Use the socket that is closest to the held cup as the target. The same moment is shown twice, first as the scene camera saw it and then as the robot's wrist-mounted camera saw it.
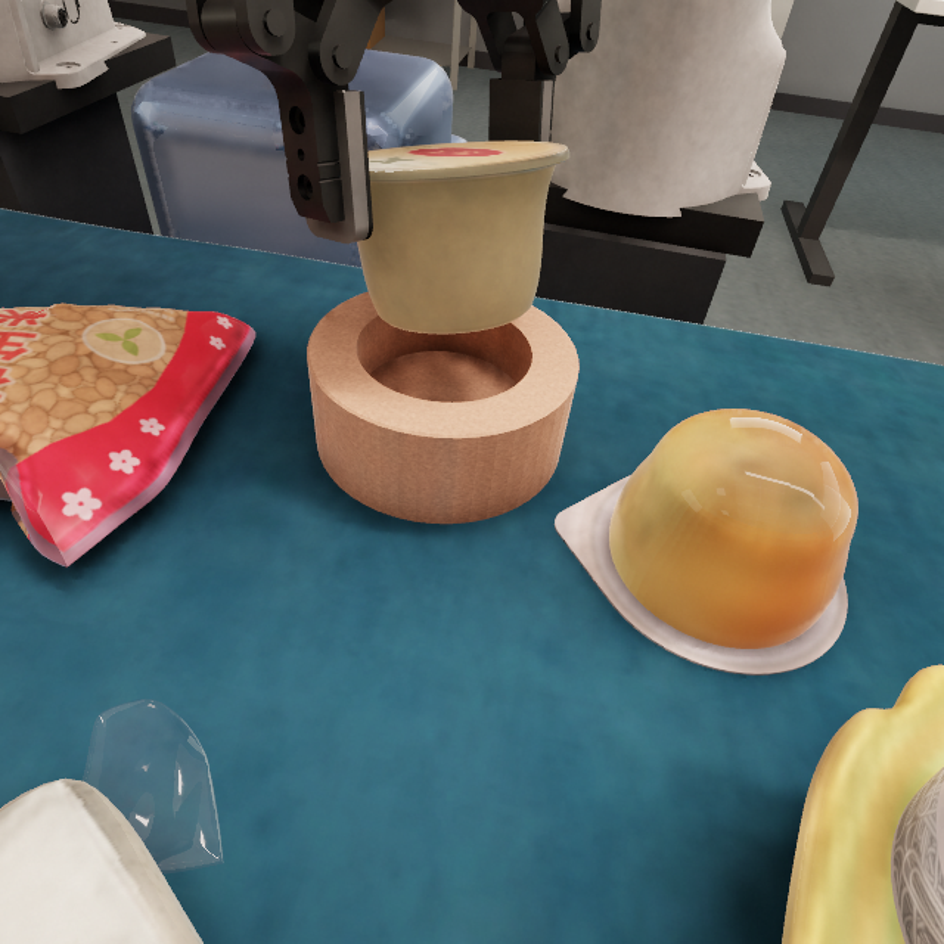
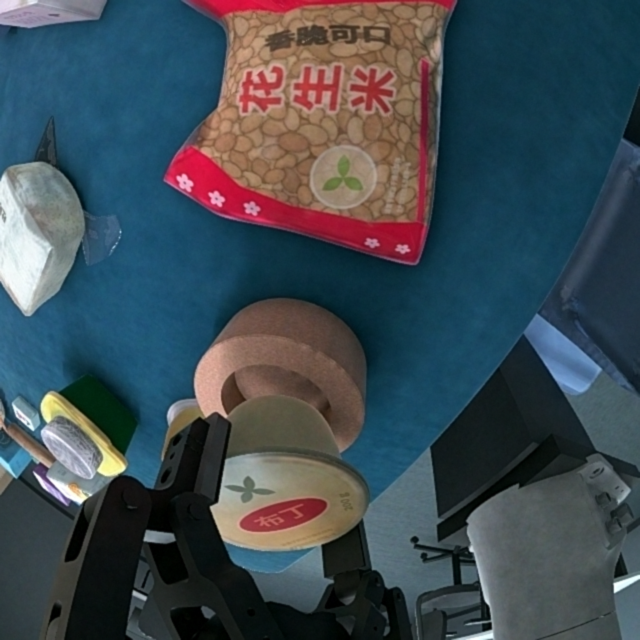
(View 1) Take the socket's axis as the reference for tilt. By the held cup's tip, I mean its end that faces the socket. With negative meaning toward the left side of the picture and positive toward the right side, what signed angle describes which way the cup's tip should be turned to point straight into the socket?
-8°
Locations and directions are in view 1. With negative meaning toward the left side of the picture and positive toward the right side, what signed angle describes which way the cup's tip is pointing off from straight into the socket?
+8°
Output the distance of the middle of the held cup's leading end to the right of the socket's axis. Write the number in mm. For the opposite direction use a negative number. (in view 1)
3
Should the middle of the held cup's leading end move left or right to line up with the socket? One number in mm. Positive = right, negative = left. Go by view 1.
-3
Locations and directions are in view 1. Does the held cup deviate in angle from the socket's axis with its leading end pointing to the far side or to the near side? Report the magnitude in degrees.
14° to the near side
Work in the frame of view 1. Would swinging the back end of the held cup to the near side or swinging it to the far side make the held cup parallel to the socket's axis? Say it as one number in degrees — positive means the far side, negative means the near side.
-14
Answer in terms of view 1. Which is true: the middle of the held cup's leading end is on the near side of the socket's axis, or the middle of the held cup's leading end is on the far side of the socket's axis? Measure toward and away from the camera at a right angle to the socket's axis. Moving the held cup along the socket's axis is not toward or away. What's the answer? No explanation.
far side
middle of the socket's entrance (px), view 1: [445, 347]
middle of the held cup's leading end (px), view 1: [455, 310]
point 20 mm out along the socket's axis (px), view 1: [448, 297]
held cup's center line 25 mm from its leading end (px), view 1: [450, 236]
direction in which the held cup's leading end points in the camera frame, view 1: [0.05, 0.86, 0.51]
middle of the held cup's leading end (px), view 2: [275, 433]
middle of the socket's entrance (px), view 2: [274, 410]
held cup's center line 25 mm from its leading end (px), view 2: [276, 469]
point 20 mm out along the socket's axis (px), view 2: [265, 437]
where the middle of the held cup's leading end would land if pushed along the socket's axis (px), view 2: [281, 415]
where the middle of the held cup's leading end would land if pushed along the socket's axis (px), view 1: [453, 341]
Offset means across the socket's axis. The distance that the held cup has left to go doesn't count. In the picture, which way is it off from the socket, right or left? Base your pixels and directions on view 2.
right
